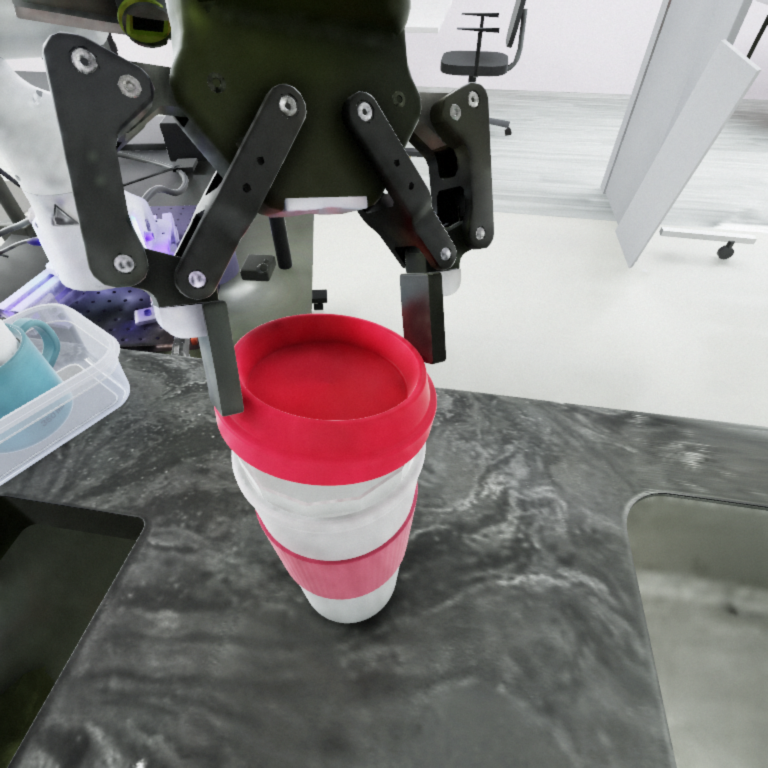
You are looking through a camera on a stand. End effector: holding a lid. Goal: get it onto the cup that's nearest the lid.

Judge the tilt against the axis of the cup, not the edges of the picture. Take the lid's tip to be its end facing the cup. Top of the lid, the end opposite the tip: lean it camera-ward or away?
Camera-ward
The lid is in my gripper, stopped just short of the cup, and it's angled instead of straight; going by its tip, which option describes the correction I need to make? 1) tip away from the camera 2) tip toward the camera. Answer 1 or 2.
1
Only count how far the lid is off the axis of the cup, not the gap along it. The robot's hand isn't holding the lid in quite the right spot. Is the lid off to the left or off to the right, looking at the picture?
It's off to the right.
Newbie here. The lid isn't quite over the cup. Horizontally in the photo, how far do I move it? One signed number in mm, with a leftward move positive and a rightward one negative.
+1.2 mm
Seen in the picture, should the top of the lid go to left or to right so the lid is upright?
left
